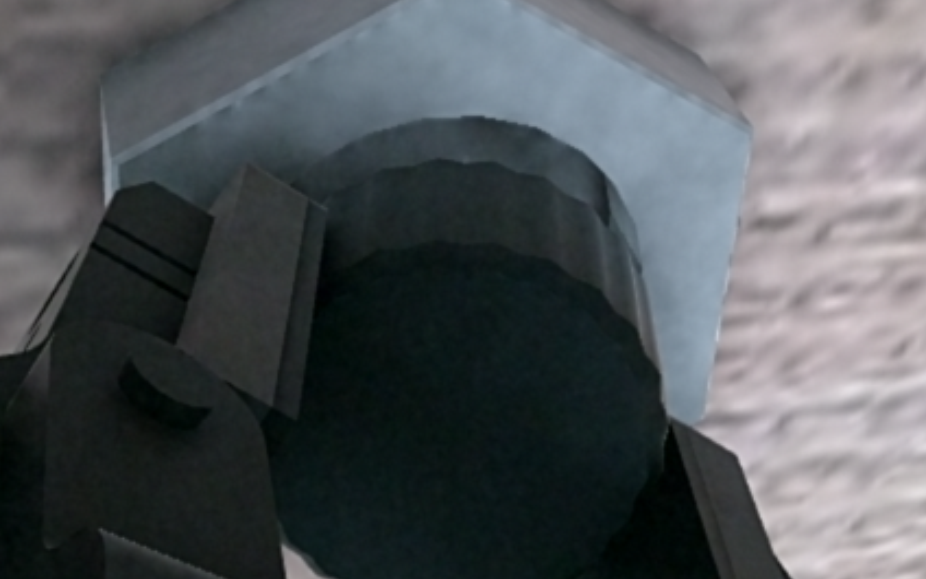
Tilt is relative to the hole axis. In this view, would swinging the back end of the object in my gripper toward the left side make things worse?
Yes
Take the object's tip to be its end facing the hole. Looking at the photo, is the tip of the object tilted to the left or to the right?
To the right.
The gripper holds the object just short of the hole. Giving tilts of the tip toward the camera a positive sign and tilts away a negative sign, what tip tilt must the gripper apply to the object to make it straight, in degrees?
+11°
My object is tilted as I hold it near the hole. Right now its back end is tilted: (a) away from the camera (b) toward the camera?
b
